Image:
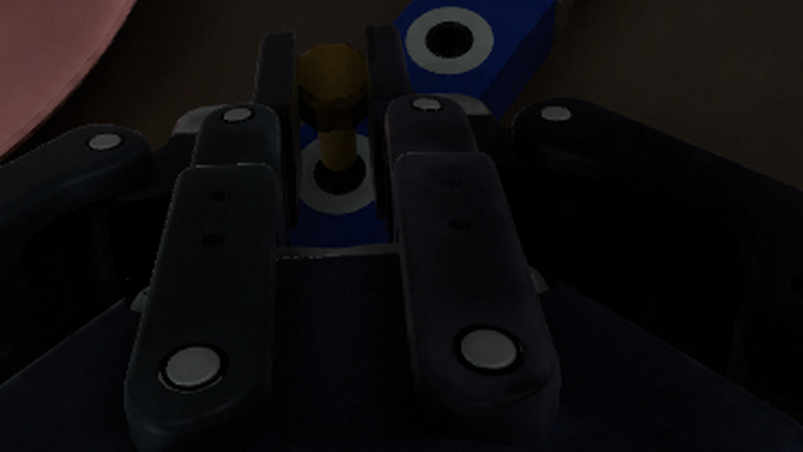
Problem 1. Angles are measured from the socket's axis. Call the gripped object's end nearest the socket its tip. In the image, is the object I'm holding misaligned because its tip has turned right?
No

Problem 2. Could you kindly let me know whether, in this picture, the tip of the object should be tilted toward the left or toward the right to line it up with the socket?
The tip should be tilted toward the right.

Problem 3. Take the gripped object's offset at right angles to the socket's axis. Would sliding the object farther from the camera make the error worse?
Yes
